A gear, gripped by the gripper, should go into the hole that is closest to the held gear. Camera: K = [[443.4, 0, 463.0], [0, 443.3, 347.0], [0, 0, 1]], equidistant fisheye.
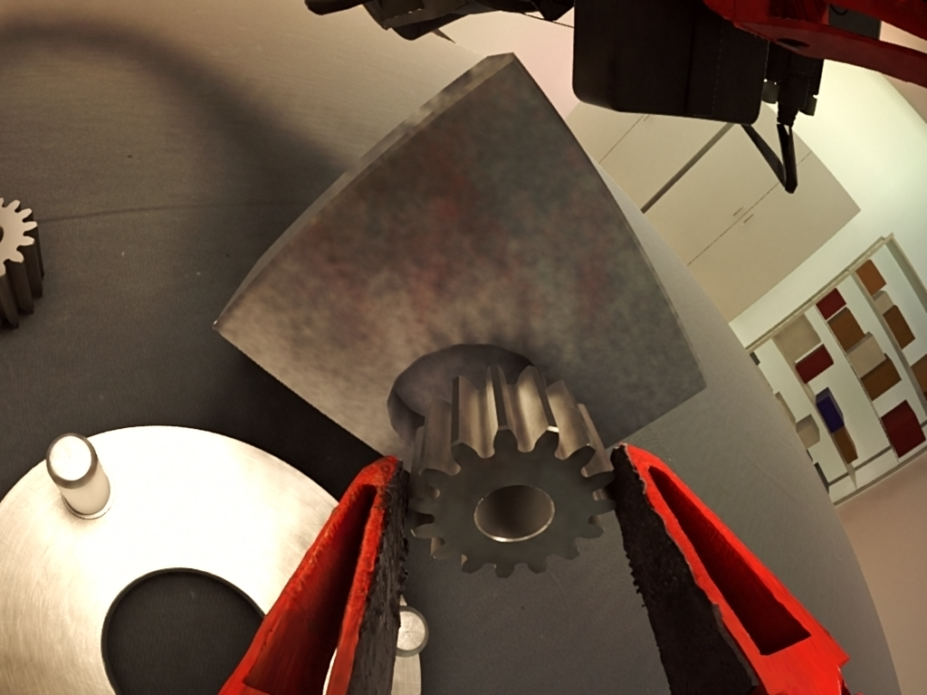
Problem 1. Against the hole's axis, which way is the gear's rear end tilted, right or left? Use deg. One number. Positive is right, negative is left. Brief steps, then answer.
Leading end at [504, 441]
20 mm back along its center line: [512, 496]
If it were straight, that would be at [516, 510]
The difference has a component of 3.1 px left
At about 4.77 px/mm, that's 3.1 / 4.77 = 0.6 mm
Its rear end leans asin(0.6 / 20) = 2° that way, so its leading end points right
Final answer: -2

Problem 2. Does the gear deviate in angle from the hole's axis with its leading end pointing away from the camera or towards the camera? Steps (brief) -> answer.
If it were straight, the gear would be seen about 49° from end-on
It's seen about 36° from end-on
Its rear end leans 49 - 36 = 13° towards the camera, so its leading end points away from the camera
Final answer: Away

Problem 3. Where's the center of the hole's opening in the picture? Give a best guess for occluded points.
[469, 409]

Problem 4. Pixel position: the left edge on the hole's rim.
[389, 420]

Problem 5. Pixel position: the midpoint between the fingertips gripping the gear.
[508, 477]

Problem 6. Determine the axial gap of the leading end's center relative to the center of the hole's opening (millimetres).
13.2 mm

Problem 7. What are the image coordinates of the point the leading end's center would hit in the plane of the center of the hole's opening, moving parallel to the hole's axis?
[497, 404]

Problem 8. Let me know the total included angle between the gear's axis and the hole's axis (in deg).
14 degrees
